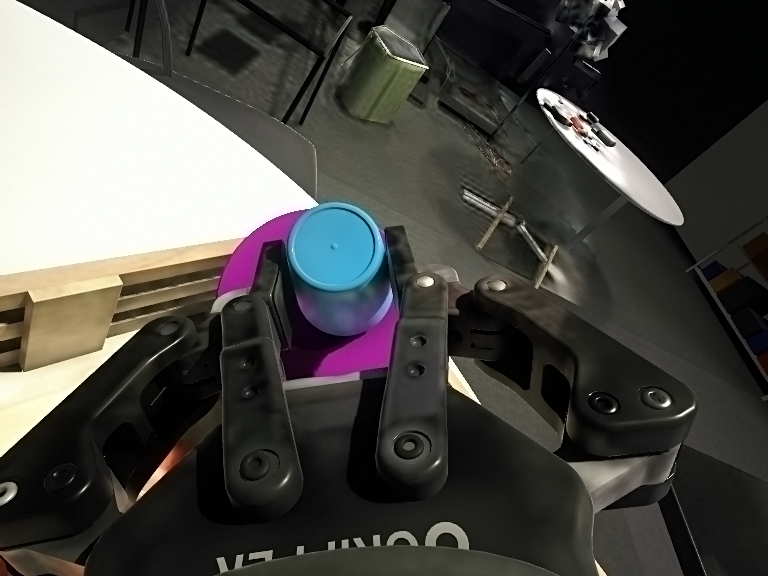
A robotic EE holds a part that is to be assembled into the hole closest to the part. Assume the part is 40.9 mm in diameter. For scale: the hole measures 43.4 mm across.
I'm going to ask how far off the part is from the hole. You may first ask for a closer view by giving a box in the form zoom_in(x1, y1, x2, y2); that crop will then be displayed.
zoom_in(190, 110, 510, 430)
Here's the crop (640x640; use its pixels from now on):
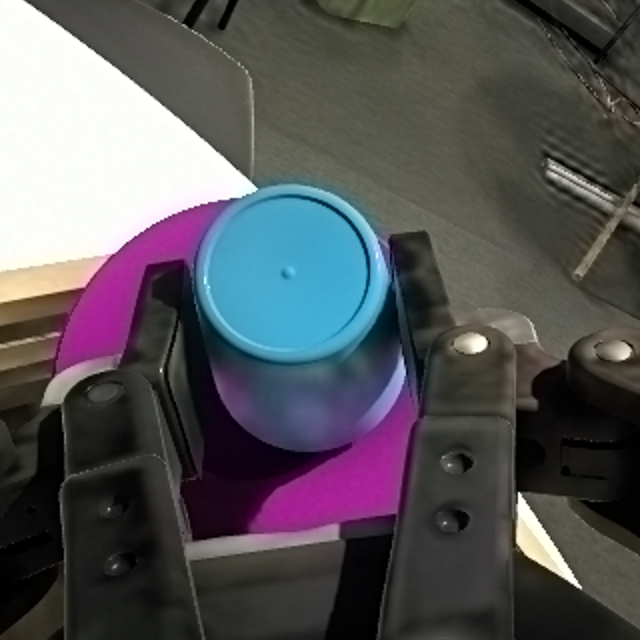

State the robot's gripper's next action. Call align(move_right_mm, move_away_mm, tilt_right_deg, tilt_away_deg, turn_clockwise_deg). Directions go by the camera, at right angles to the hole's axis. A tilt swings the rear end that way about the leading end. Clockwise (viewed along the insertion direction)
align(-13.2, 0.4, 1, 1, 0)

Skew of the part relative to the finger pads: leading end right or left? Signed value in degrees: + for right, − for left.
-1

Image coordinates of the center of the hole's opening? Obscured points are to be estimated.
(251, 378)

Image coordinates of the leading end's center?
(310, 356)

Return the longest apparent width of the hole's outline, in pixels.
206 px

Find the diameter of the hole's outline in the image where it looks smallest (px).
195 px

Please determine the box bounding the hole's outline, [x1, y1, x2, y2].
[149, 282, 353, 480]

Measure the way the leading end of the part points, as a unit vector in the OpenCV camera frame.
[-0.01, 0.25, 0.97]

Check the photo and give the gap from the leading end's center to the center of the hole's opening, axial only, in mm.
3.3 mm

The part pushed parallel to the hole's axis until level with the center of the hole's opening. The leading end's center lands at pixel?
(311, 360)
